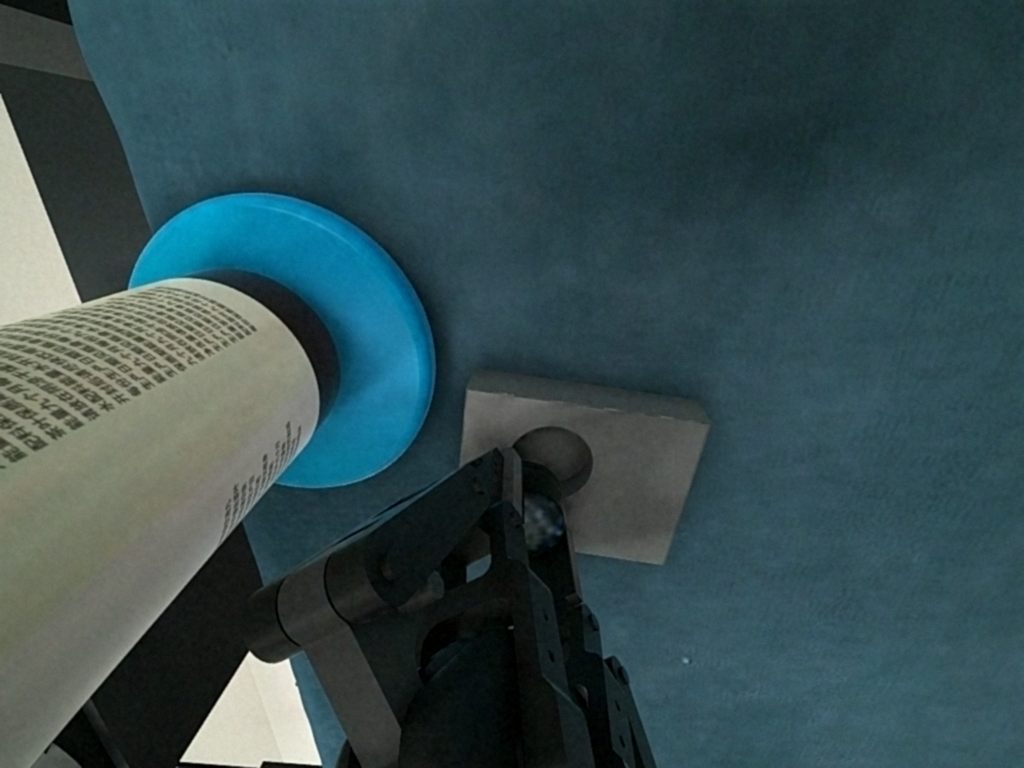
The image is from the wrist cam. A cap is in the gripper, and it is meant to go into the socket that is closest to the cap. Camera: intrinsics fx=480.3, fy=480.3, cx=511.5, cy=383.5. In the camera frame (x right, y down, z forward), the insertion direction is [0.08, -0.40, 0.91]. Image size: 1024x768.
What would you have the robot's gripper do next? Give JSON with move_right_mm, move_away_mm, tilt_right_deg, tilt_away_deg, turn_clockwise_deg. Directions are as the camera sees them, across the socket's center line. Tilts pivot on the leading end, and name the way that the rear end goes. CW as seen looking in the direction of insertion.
{"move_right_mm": 9.4, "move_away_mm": -12.6, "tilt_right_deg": -2, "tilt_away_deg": -1, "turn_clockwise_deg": 0}
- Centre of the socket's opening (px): (549, 464)
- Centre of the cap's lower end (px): (522, 492)
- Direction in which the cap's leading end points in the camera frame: [0.04, -0.42, 0.91]
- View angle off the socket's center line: 33°
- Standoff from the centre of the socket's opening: 0.1 cm
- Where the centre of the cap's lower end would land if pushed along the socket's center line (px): (522, 490)
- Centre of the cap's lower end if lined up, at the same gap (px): (549, 466)
